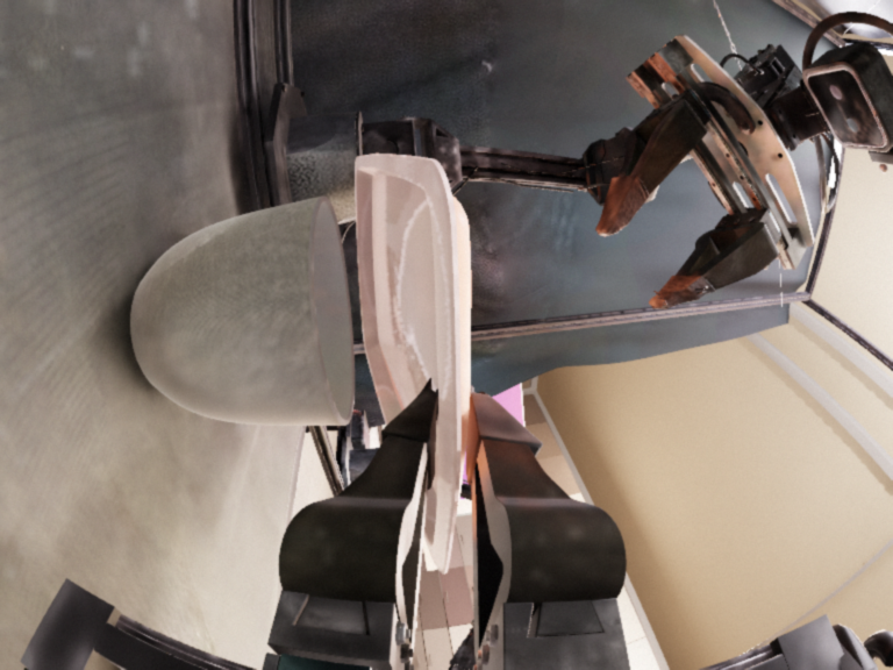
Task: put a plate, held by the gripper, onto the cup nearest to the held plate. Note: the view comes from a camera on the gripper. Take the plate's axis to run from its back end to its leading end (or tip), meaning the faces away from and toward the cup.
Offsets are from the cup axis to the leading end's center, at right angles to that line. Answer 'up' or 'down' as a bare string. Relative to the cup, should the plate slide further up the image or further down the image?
up
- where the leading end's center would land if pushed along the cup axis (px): (332, 314)
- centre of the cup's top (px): (338, 309)

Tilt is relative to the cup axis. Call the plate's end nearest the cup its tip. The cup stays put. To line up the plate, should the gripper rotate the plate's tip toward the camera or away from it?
Rotate the tip 9.9° away from the camera.
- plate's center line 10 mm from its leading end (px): (397, 307)
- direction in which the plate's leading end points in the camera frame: [-0.95, 0.11, -0.28]
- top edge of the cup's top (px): (329, 197)
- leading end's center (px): (377, 310)
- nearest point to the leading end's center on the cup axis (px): (378, 305)
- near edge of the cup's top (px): (314, 311)
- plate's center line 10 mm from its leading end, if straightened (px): (397, 307)

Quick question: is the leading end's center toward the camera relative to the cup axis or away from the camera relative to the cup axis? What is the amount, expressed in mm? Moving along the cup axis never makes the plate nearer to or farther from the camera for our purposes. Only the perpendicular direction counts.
Can't tell exactly from this view: somewhere between 25.0 mm toward and 7.0 mm toward. I'd look again from closer, or from another side.
